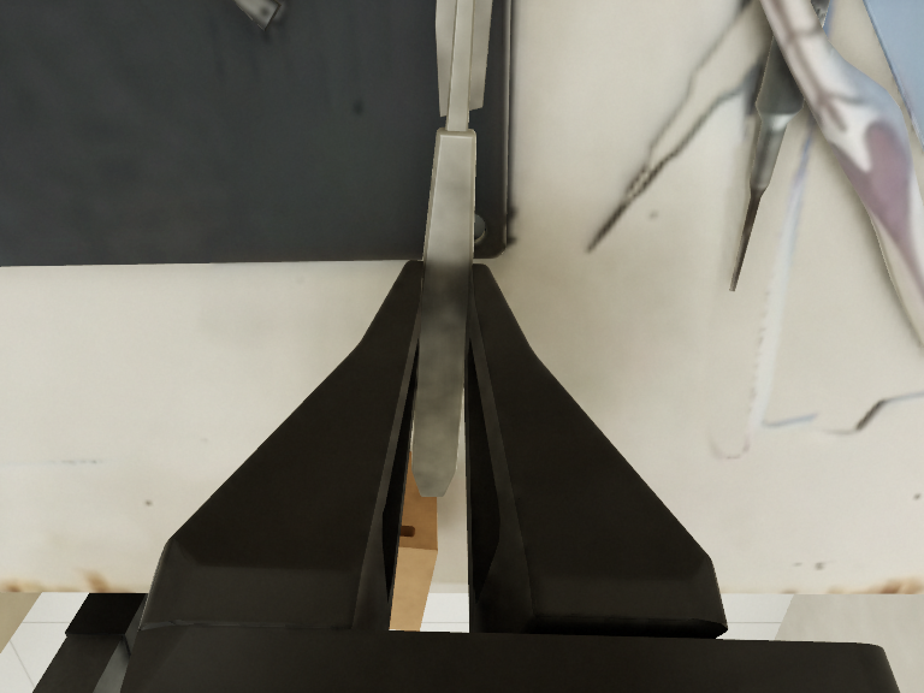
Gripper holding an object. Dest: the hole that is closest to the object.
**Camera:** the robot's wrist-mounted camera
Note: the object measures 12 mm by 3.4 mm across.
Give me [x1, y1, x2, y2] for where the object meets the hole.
[310, 380, 520, 590]
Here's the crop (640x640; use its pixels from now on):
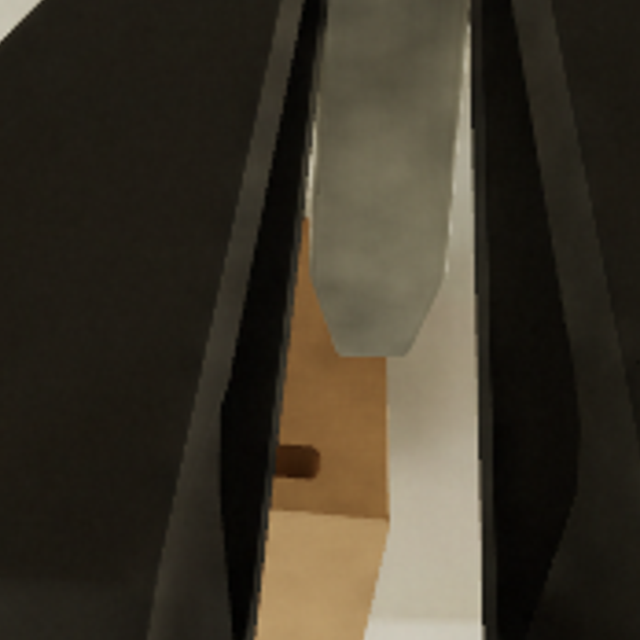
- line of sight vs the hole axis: 44.2°
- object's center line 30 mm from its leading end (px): [387, 109]

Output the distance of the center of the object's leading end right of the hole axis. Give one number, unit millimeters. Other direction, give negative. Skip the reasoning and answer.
+8.9

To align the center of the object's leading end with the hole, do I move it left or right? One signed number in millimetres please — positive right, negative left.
-8.9

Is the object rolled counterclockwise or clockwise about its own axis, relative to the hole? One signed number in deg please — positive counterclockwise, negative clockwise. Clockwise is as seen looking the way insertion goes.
+1.2
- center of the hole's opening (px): [253, 457]

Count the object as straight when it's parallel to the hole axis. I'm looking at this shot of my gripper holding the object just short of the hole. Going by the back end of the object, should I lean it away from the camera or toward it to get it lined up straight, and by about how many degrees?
Away from the camera, 9.7°

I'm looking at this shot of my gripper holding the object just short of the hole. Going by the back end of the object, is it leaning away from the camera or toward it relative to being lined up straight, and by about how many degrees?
Toward the camera, 9.7°
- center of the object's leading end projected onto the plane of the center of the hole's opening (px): [346, 472]
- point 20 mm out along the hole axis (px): [281, 296]
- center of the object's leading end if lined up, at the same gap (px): [275, 330]

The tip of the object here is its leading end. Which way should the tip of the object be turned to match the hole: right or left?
Left
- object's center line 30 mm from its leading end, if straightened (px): [429, 76]
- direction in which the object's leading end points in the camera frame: [-0.07, 0.79, 0.61]
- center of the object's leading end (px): [372, 346]
